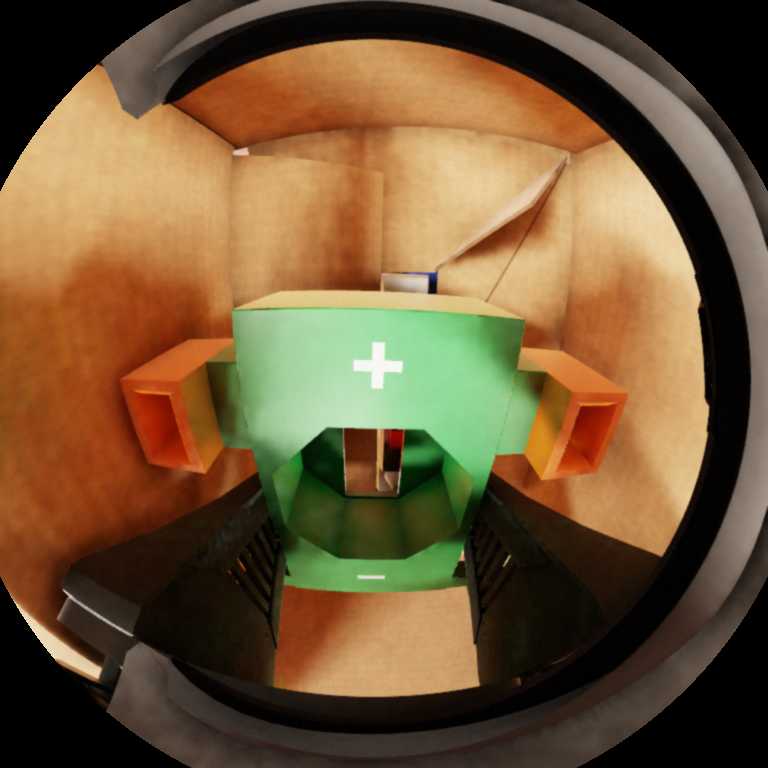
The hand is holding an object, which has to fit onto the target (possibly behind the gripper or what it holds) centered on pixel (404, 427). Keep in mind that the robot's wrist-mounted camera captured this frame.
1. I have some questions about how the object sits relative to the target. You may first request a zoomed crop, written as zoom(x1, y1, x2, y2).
zoom(240, 230, 580, 570)
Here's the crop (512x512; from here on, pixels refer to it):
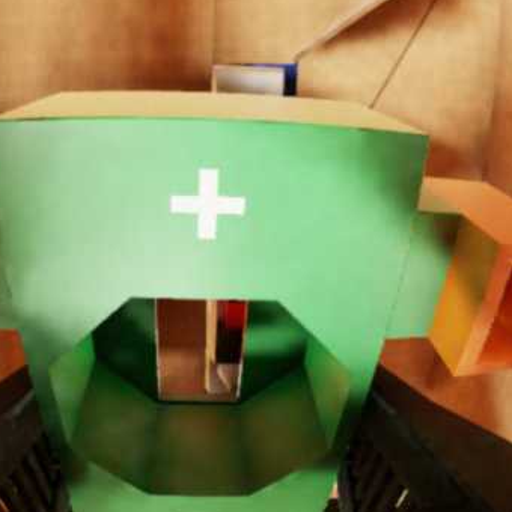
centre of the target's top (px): (247, 296)
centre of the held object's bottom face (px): (200, 316)
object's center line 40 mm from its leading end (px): (200, 456)
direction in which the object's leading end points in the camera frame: [-0.03, -0.40, 0.92]
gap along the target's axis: 3.4 mm
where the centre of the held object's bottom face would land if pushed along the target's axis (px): (200, 309)

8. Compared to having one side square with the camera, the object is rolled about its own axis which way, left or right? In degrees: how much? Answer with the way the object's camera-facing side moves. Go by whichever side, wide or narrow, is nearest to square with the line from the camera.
right, 1 deg

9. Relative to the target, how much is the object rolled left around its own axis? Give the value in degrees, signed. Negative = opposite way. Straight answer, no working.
-1

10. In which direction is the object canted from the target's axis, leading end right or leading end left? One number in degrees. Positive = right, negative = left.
0

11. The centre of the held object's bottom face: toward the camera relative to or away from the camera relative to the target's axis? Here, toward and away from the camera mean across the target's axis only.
away

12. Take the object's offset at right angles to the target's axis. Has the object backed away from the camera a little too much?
Yes
